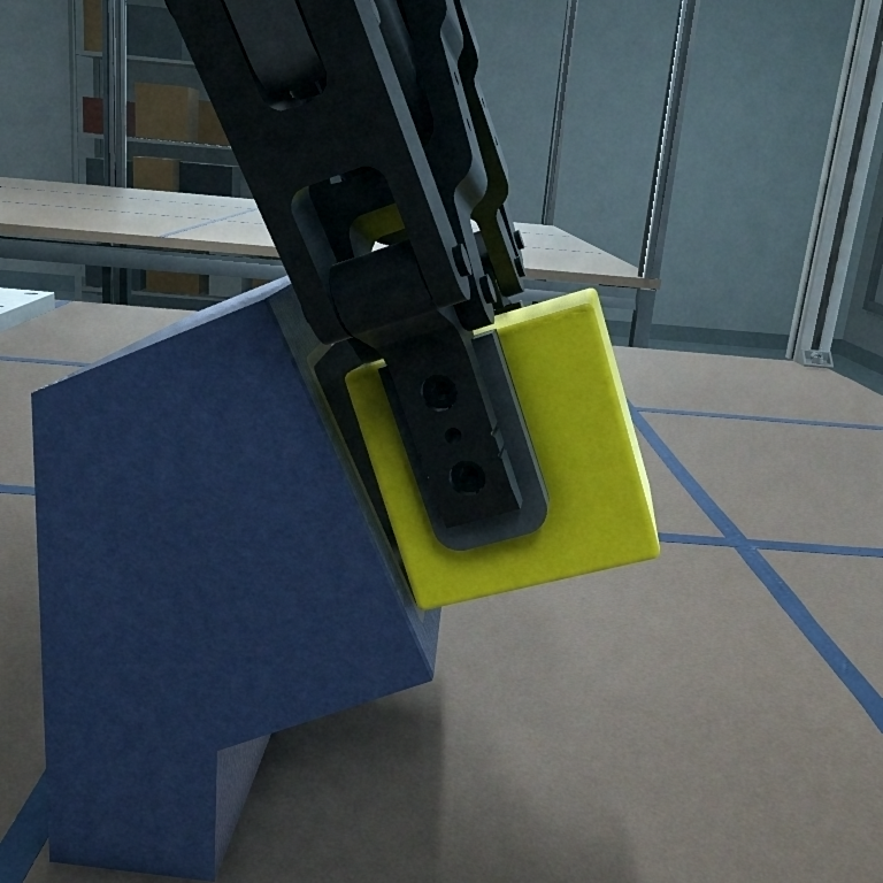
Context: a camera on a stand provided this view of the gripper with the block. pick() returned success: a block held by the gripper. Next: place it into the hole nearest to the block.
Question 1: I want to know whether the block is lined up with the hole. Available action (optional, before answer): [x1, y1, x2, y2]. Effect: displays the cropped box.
[160, 280, 710, 830]
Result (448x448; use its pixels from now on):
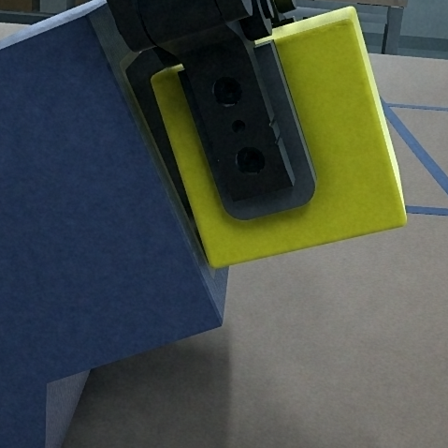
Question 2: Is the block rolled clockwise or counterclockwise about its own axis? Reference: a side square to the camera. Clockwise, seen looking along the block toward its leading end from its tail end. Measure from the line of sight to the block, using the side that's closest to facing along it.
counterclockwise
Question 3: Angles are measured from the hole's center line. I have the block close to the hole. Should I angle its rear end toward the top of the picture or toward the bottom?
Top
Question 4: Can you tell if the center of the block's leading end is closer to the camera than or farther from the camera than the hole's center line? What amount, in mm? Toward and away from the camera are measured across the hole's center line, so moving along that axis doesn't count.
9.8 mm closer
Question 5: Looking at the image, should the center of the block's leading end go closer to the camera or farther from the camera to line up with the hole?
farther
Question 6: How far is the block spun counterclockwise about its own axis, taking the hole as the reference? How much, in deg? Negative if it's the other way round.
-6
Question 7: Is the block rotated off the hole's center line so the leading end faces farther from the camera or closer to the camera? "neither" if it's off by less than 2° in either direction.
farther
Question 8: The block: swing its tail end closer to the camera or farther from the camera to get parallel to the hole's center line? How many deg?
4° farther
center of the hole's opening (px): [181, 141]
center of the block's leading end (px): [200, 151]
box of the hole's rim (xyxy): [124, 34, 223, 269]
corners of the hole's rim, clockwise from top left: [156, 34], [223, 193], [210, 269], [124, 70]
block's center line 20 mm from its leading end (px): [270, 133]
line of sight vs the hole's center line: 78°
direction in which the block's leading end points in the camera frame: [-0.94, 0.25, 0.22]
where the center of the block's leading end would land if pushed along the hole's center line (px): [179, 159]
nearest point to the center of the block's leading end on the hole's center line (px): [200, 134]
